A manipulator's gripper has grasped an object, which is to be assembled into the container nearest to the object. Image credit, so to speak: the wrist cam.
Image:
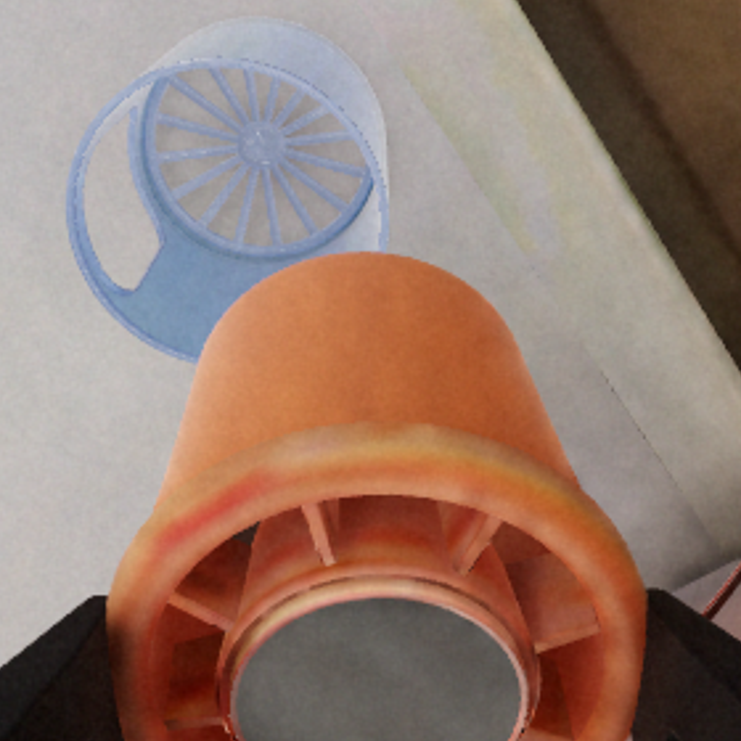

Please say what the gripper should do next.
Swing the object's back end 4° to the left, pivoting on its leading end. Move the object 27.1 mm to the left and 10.3 mm toward the viewer. Then slide it straight in.
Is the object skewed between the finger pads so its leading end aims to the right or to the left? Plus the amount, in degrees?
1° left
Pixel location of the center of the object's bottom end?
(360, 403)
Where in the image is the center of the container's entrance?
(226, 224)
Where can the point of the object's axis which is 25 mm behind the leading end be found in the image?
(366, 504)
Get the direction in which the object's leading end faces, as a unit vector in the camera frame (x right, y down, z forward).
[-0.01, -0.47, 0.88]
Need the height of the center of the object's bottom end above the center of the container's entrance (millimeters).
34.4
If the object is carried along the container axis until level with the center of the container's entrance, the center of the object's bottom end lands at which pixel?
(365, 312)
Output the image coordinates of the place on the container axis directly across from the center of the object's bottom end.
(192, 301)
